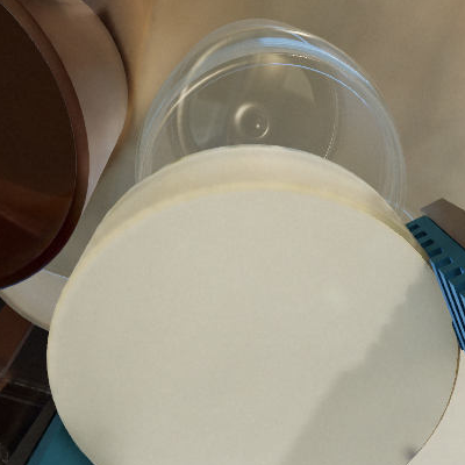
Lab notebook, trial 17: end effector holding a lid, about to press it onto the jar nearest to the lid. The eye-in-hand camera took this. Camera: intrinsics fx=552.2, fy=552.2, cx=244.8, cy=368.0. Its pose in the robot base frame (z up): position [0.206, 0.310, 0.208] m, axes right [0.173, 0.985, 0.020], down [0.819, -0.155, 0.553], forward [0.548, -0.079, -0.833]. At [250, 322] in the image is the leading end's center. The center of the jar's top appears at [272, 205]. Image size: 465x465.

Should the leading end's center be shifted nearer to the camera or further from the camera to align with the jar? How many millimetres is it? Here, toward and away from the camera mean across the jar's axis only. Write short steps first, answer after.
Leading end at [250, 322], jar at [272, 205]
Gap along the axis ≈ 26.1 mm
Pushed straight on, it lands at [247, 265]
Its miss has a component of 55.6 px further from the camera
Scale that way ≈ 4.52 px/mm
Offset = 55.6 / 4.52 = 12.3 mm
=> nearer, 12.3 mm

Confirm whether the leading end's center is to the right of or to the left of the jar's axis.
left

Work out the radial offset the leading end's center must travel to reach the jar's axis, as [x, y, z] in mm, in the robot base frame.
[-12.0, 7.3, 0.0]

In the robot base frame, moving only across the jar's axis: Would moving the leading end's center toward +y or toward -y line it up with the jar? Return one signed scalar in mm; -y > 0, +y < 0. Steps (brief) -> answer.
Move to the right ≈ 6.8 mm, along [0.05, 1.00, 0.00]
Move further from the camera ≈ -12.3 mm, along [1.00, -0.05, 0.00]
y: 6.8 × 1.0 + -12.3 × -0.05 = 7.4 mm
=> -7.4

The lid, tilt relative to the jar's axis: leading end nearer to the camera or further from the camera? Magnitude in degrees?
nearer, 1°

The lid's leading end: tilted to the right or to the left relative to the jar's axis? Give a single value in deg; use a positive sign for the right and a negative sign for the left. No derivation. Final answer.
0

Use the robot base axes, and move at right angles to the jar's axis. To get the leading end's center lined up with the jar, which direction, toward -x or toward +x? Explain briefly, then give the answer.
Move to the right ≈ 6.8 mm, along [0.05, 1.00, 0.00]
Move further from the camera ≈ -12.3 mm, along [1.00, -0.05, 0.00]
x: 6.8 × 0.05 + -12.3 × 1.0 = -12.0 mm
=> -x

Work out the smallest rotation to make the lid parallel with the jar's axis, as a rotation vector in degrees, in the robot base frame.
[0, -1, 0]

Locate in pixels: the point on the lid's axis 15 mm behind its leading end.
[253, 369]

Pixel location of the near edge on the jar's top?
[256, 51]

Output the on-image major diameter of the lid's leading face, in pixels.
344 px

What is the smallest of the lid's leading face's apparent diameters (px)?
304 px

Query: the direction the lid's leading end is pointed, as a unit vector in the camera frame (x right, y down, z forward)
[-0.03, -0.56, 0.83]

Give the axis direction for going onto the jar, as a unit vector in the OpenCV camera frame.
[-0.02, -0.55, 0.83]

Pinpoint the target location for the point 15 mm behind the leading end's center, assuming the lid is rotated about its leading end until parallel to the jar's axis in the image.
[253, 368]

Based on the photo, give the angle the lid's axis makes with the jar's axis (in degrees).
1°
